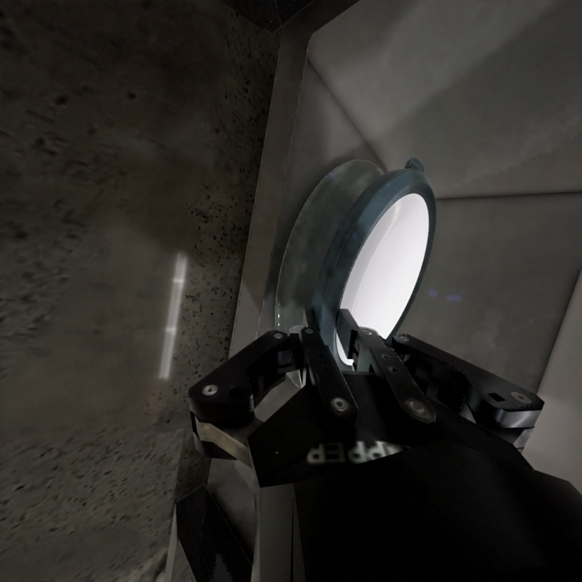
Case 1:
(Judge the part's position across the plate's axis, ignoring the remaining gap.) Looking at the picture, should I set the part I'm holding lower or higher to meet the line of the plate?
lower

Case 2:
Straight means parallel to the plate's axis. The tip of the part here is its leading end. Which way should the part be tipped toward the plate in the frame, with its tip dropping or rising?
dropping

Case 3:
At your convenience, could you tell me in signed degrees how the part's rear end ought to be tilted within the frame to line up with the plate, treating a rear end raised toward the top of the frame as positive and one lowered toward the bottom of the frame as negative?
+6.9°

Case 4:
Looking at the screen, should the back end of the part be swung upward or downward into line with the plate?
upward

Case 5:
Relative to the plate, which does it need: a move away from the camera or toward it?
away

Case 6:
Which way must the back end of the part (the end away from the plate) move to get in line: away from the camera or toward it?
Away from the camera

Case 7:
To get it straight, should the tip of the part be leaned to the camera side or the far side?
Lean it 1.9° to the camera side.

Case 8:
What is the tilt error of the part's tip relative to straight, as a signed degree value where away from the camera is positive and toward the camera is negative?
+1.9°
